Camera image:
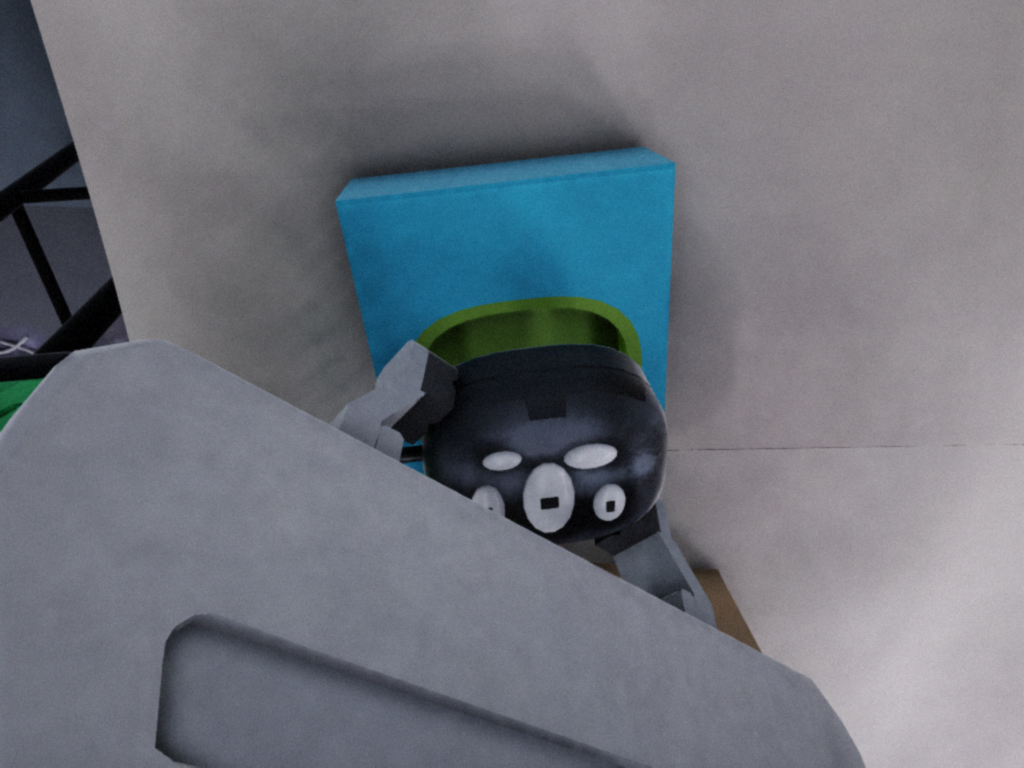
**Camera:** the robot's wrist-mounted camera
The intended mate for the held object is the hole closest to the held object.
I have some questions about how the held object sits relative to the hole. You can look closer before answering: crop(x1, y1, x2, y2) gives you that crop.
crop(390, 210, 750, 570)
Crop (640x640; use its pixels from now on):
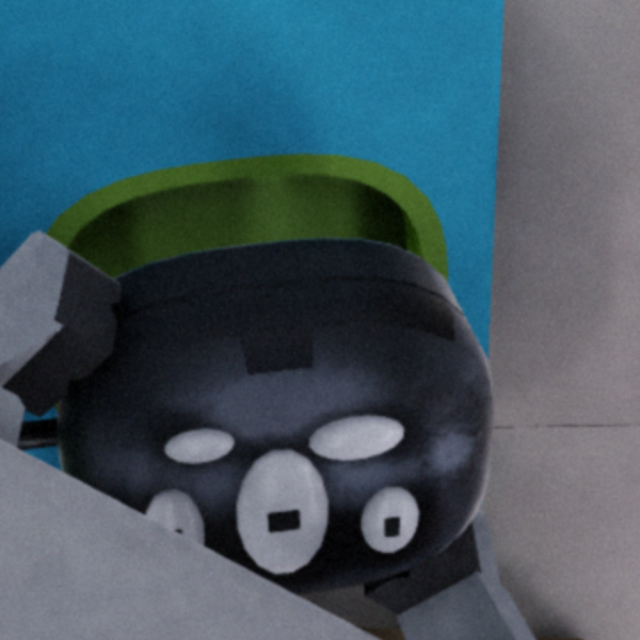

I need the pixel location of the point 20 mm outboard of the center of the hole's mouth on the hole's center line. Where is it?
x=256, y=380

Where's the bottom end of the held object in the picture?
x=262, y=377

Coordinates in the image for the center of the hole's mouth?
x=243, y=321

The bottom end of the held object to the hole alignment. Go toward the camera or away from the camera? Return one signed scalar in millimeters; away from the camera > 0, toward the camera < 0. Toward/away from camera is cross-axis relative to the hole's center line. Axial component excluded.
0.9

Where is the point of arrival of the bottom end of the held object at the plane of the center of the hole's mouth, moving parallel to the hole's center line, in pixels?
x=247, y=316

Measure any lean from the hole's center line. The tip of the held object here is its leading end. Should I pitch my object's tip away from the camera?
Yes.

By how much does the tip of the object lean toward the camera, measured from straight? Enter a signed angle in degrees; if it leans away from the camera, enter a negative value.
4°

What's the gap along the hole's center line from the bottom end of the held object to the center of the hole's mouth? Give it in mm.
20.7 mm

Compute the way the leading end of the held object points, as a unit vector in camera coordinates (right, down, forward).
[-0.10, -0.55, 0.83]

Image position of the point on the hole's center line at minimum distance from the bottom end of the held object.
x=257, y=383
